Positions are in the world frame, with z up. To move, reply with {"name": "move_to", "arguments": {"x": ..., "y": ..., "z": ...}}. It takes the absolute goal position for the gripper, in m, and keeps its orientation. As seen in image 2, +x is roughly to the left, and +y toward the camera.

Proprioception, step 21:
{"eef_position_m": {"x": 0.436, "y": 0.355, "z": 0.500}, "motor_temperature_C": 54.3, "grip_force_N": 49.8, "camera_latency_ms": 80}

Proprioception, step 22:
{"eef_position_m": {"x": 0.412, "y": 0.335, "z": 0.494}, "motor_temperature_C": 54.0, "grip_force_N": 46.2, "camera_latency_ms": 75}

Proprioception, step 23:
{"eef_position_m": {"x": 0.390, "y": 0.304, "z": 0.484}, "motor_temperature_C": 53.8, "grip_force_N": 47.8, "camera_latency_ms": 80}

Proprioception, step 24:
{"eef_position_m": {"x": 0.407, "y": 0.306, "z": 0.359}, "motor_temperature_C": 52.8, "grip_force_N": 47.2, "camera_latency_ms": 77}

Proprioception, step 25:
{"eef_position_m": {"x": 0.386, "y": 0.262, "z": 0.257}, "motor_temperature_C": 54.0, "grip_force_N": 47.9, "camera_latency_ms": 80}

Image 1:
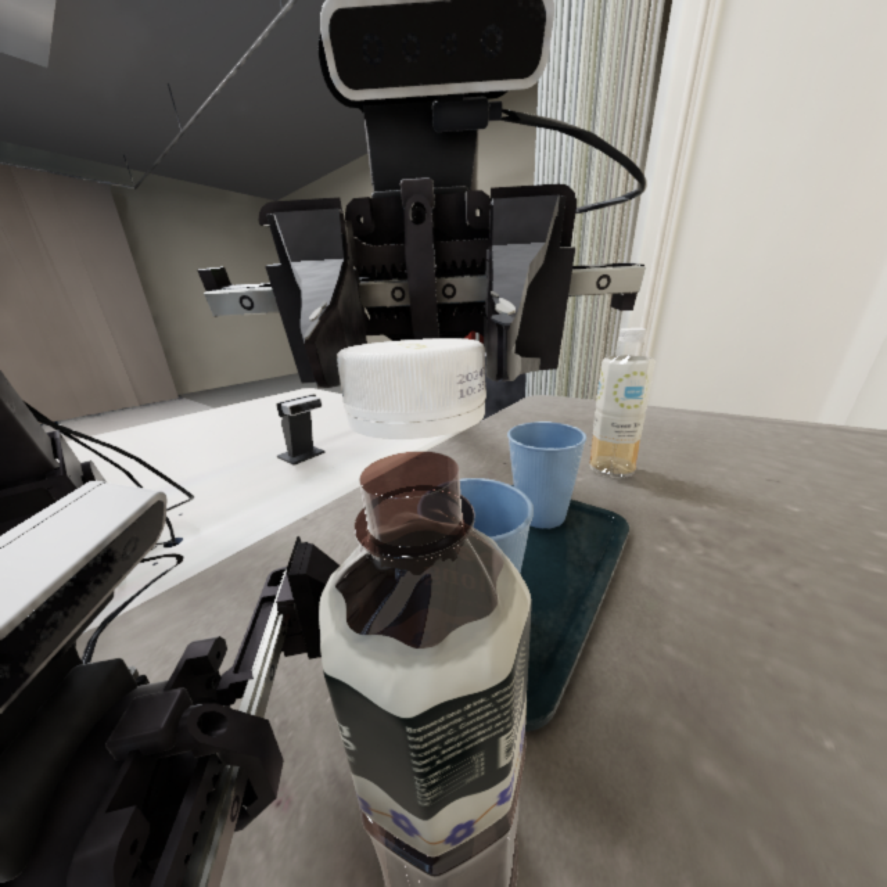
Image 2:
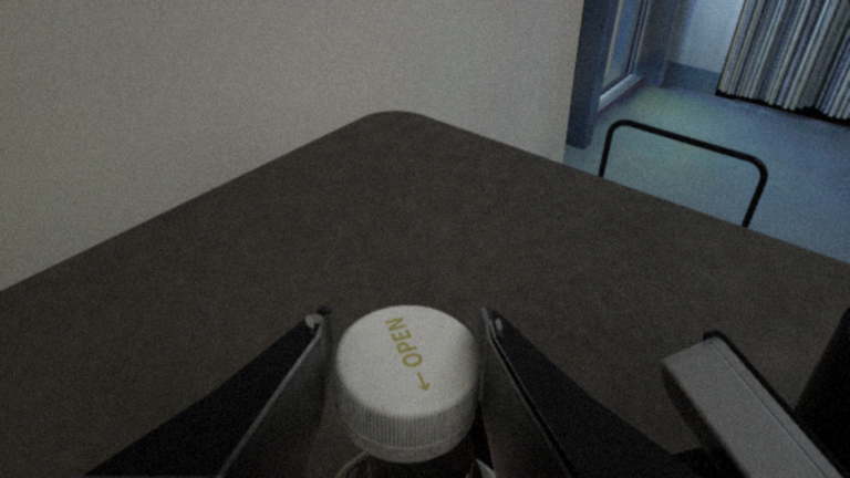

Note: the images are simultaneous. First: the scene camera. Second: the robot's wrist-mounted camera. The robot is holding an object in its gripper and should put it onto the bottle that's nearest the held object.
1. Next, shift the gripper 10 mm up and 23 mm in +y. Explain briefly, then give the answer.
Now at {"x": 0.386, "y": 0.262, "z": 0.257}
Move by {"x": 0.000, "y": 0.023, "z": 0.010}
x: 0.386 + 0.000 = 0.386
y: 0.262 + 0.023 = 0.285
z: 0.257 + 0.010 = 0.267
Answer: {"name": "move_to", "arguments": {"x": 0.386, "y": 0.285, "z": 0.267}}

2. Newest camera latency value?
80 ms

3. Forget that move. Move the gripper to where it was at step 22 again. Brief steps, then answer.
Now at {"x": 0.386, "y": 0.262, "z": 0.257}
Move by {"x": 0.026, "y": 0.073, "z": 0.237}
x: 0.386 + 0.026 = 0.412
y: 0.262 + 0.073 = 0.335
z: 0.257 + 0.237 = 0.494
Answer: {"name": "move_to", "arguments": {"x": 0.412, "y": 0.335, "z": 0.494}}
